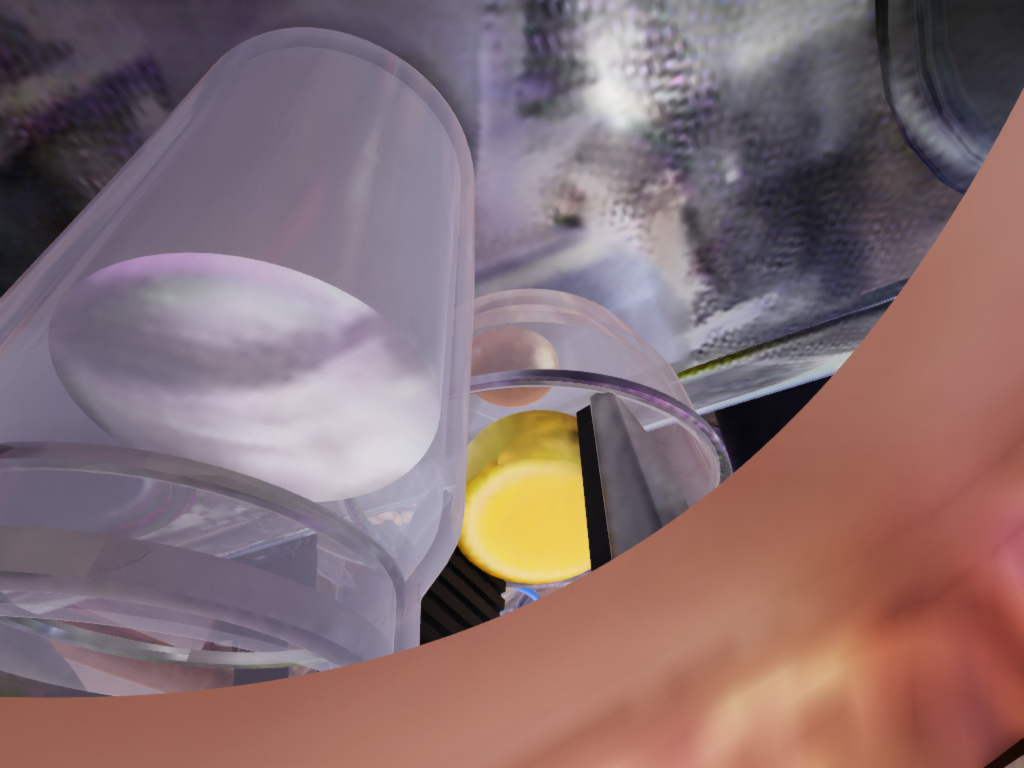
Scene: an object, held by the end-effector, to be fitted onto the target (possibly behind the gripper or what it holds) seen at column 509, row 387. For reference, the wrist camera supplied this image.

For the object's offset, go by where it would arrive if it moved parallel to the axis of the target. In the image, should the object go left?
Yes
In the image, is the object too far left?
No
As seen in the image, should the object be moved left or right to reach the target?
Left
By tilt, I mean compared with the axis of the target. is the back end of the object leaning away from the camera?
no
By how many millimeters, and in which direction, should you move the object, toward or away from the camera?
9.0 mm away from the camera
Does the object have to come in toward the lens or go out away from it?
out
